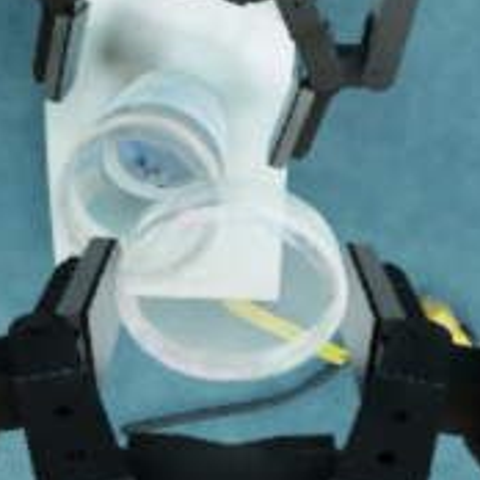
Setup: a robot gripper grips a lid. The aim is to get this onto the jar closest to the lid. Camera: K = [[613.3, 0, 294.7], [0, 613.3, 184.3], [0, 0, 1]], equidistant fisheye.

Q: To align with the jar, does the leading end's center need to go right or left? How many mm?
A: 29.6 mm left

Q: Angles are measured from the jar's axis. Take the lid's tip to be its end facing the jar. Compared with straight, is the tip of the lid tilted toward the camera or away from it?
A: The tip is tilted 10° toward the camera.

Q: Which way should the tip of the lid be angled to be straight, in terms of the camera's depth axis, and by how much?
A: Away from the camera, 10°
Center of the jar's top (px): [134, 214]
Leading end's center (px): [231, 276]
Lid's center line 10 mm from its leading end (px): [230, 302]
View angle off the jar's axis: 24°
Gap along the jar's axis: 37.9 mm
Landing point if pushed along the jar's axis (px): [231, 218]
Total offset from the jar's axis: 30.1 mm
